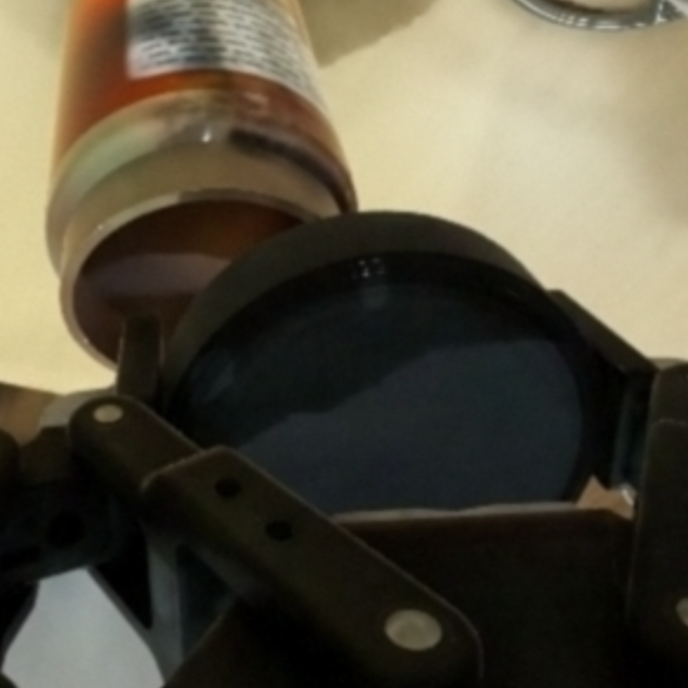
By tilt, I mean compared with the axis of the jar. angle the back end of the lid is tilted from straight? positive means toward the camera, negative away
+20°
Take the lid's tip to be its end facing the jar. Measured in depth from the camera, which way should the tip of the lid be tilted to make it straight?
Toward the camera
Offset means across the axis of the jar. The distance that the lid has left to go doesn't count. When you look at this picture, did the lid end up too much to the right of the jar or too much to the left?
right
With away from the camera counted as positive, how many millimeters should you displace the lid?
6 mm
